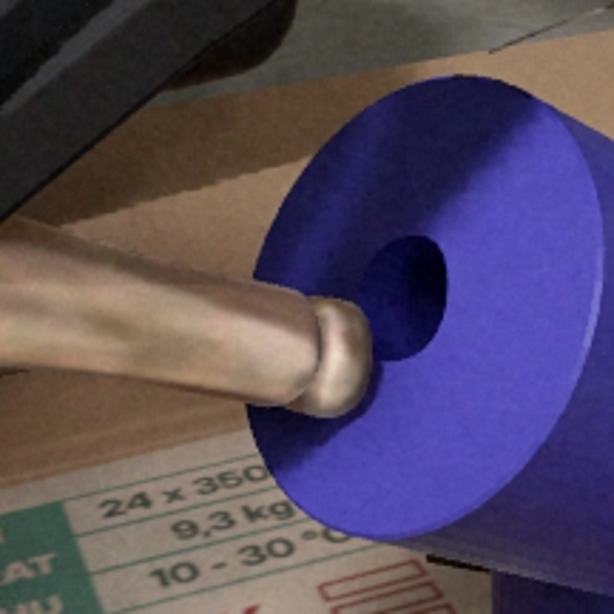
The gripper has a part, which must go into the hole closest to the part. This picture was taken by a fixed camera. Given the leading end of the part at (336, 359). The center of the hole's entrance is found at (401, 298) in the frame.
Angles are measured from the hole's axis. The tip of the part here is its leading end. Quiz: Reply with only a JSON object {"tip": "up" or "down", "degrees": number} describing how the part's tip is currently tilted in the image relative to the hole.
{"tip": "up", "degrees": 4.8}
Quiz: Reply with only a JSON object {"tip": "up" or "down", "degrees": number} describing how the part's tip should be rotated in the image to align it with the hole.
{"tip": "down", "degrees": 4.8}
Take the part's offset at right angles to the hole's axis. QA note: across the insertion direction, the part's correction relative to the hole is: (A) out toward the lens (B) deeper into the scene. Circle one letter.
A
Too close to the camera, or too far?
Too far.
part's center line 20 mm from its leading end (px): (216, 334)
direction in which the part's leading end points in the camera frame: [0.72, 0.21, 0.66]
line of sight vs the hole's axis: 45.1°
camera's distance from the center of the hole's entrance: 19.9 cm
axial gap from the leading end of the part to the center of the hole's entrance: 2.2 mm
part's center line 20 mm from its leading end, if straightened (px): (220, 320)
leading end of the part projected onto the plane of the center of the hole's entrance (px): (348, 363)
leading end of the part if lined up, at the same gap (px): (389, 293)
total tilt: 4.8°
